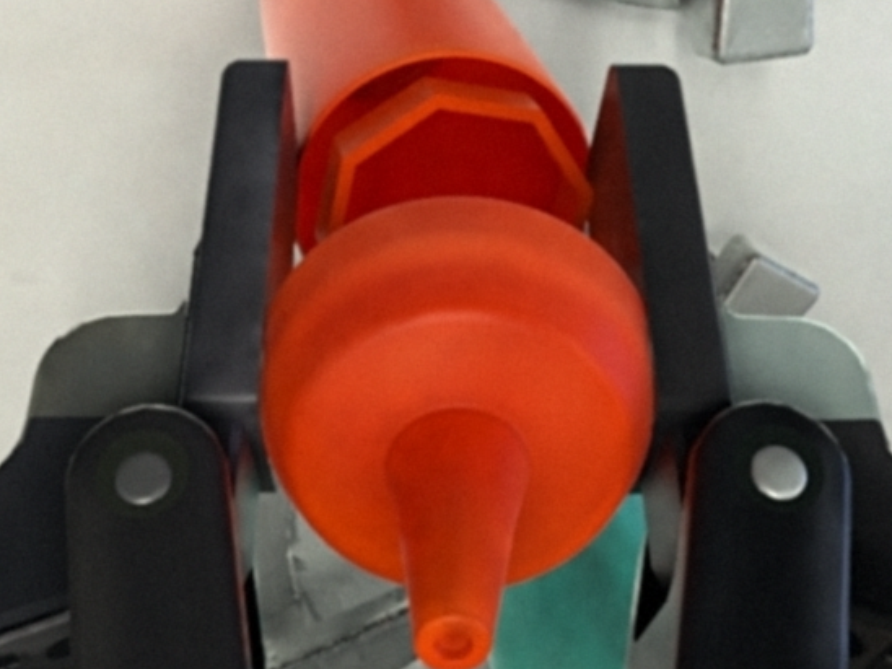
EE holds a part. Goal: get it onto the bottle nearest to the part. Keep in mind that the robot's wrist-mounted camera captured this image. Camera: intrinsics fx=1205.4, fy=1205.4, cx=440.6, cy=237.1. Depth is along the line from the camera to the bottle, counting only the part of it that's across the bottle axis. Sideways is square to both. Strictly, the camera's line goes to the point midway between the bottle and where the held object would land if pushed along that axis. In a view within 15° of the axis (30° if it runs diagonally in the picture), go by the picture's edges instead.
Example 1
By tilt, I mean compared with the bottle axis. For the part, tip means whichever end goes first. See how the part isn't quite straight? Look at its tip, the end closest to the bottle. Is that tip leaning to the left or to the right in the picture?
Right

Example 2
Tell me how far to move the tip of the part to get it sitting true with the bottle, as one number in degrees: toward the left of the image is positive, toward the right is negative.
10.2°

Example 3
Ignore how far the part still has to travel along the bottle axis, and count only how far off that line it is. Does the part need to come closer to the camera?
Yes.

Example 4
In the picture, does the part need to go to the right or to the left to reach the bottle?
It needs to go to the right.

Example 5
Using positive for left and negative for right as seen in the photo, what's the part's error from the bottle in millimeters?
+6.8 mm

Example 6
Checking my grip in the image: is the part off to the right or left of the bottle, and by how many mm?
Left, 6.8 mm
